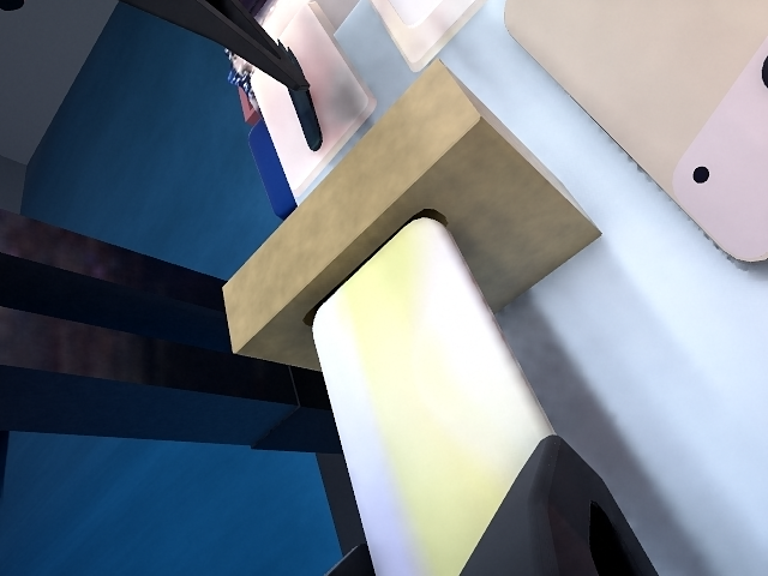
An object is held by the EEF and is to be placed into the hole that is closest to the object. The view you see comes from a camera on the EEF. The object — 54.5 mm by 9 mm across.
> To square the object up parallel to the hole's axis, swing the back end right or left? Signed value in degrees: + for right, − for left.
1
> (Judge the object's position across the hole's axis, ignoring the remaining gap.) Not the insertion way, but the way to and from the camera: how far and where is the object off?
10 mm too close to the camera
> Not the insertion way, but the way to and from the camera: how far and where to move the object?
10 mm farther from the camera
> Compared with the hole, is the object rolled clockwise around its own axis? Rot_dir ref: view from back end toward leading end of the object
No
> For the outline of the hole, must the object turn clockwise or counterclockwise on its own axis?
Clockwise
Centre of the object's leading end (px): x=369, y=267
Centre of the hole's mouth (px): x=371, y=274
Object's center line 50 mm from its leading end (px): x=426, y=420
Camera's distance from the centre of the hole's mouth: 16.3 cm
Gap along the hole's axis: 5 mm
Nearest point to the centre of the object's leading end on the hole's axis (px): x=376, y=286
